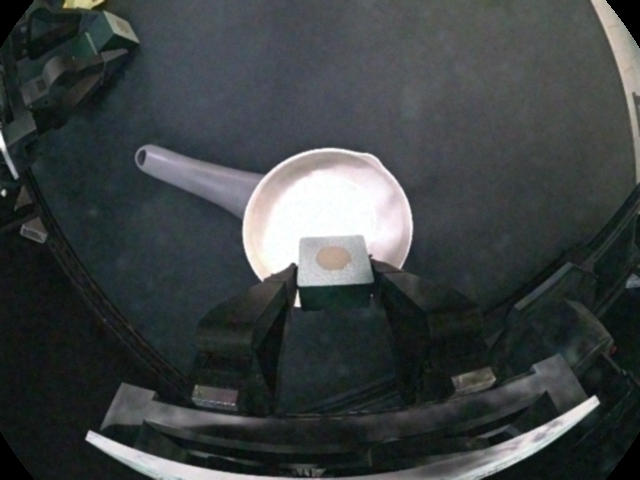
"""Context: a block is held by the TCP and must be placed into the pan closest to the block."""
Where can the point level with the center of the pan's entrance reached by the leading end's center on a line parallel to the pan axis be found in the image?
x=330, y=238
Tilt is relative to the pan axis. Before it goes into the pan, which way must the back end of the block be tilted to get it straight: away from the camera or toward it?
The back end must be tilted 17.6° toward the camera.
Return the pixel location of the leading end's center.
x=331, y=249
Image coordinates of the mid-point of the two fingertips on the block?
x=333, y=265
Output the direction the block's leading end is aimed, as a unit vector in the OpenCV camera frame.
[-0.02, -0.64, 0.77]
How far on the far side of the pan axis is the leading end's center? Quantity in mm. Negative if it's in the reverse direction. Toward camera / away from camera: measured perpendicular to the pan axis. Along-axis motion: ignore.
-0.2
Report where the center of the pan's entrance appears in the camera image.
x=330, y=238
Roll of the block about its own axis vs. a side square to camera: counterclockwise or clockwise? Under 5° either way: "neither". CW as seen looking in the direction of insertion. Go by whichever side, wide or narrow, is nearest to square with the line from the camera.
neither
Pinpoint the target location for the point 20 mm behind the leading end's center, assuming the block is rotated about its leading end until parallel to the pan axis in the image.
x=333, y=265
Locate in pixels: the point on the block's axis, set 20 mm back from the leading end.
x=333, y=274
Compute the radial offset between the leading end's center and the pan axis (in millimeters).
0.2
